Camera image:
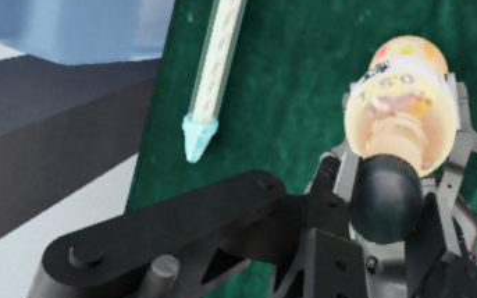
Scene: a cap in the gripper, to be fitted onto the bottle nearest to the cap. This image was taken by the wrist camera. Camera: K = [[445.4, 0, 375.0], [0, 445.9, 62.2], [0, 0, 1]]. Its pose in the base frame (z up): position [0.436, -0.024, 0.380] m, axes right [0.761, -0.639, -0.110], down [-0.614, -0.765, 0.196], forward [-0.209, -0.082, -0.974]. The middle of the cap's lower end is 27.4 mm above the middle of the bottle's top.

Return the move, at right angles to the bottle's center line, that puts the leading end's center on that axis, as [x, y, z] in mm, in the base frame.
[1.8, -1.5, 0.0]
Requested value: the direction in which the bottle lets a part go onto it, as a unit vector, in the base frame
[0.00, 0.00, -1.00]
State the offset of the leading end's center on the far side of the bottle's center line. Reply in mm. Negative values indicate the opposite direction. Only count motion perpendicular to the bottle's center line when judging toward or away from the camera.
+0.4
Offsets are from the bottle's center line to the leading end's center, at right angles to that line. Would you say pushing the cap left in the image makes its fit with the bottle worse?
Yes
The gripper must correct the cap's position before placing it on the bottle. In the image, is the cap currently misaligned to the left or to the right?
To the left
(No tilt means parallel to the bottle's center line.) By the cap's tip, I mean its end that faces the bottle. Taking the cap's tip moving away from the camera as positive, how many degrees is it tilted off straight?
5.8°
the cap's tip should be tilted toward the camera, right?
yes
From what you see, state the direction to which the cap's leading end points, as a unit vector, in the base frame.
[-0.15, 0.02, -0.99]
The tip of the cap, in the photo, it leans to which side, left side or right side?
left
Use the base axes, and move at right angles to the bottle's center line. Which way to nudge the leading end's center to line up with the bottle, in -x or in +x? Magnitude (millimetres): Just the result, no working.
+x, 1.8 mm
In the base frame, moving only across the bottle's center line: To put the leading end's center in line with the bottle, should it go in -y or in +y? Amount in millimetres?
-y, 1.5 mm
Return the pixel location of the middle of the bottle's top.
(394, 161)
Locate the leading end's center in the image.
(383, 190)
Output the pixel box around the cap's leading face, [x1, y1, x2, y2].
[345, 153, 421, 226]
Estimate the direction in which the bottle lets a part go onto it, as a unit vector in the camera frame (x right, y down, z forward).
[0.11, -0.20, 0.97]
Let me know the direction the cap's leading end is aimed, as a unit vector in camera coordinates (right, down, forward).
[-0.01, -0.12, 0.99]
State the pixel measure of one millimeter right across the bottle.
2.2
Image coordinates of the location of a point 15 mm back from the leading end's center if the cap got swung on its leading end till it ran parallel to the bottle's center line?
(379, 209)
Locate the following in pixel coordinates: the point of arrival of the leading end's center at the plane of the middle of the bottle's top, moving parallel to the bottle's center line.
(389, 161)
